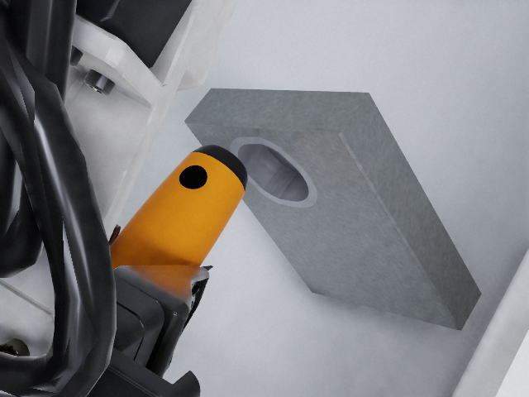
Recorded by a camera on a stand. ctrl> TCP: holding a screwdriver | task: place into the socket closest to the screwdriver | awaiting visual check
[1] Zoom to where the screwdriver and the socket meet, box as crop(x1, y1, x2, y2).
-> crop(120, 0, 450, 330)
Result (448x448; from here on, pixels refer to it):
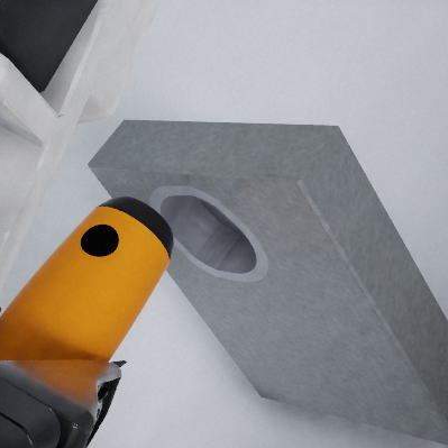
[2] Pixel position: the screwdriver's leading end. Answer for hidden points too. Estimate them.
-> (144, 219)
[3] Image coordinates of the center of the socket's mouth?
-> (207, 235)
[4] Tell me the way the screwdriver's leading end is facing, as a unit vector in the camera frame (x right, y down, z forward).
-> [0.52, -0.75, 0.41]
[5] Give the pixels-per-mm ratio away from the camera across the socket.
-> 1.7
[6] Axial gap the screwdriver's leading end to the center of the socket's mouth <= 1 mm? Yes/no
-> No
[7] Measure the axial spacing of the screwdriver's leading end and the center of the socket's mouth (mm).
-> 11 mm
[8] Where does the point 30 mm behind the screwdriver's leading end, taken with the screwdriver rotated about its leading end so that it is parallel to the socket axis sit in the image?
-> (71, 313)
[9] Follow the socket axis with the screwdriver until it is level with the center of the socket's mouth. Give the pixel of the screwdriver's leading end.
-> (168, 187)
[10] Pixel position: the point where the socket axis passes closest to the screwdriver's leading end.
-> (184, 267)
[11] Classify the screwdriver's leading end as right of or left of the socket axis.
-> Left
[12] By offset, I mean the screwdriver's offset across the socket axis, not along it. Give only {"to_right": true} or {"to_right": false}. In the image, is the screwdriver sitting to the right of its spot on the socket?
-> {"to_right": false}
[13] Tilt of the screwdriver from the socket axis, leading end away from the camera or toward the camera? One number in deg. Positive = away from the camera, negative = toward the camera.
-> 0
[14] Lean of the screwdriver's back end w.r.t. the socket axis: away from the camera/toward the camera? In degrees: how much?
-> 0°
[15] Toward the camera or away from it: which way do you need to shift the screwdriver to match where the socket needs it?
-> Away
